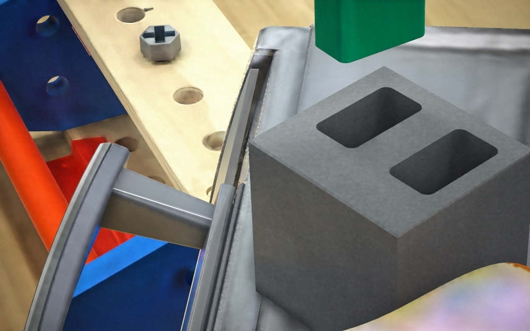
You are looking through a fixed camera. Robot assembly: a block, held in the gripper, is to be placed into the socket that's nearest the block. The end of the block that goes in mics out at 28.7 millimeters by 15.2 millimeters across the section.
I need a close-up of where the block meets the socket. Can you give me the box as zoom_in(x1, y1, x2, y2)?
zoom_in(250, 0, 490, 240)
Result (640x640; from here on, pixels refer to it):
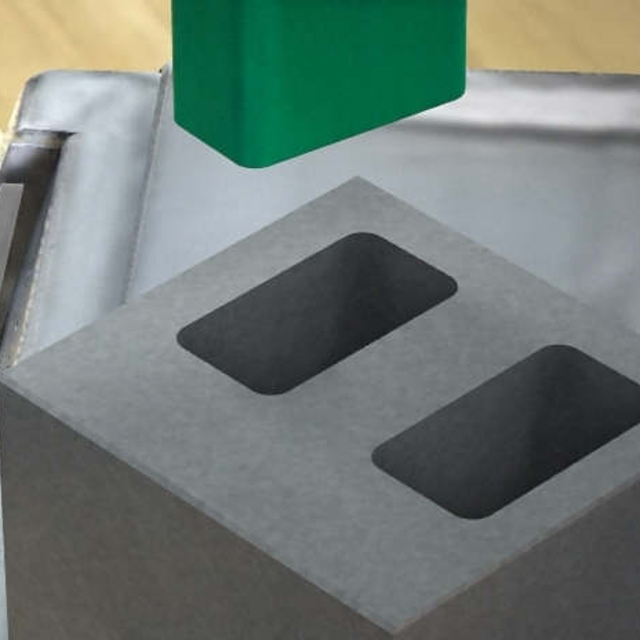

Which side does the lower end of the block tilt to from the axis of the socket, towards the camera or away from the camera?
Towards

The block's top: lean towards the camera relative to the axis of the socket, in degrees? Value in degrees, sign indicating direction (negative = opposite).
-5

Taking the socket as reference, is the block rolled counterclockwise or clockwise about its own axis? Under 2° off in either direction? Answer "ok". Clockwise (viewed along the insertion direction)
Clockwise

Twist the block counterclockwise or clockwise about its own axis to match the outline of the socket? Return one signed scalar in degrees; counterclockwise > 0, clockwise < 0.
+8
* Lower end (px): (320, 106)
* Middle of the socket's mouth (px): (318, 311)
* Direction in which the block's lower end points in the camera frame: [0.03, 0.85, 0.53]
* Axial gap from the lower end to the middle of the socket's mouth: 2.6 cm
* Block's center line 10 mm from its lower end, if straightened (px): (320, 24)
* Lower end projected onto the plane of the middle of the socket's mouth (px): (319, 312)
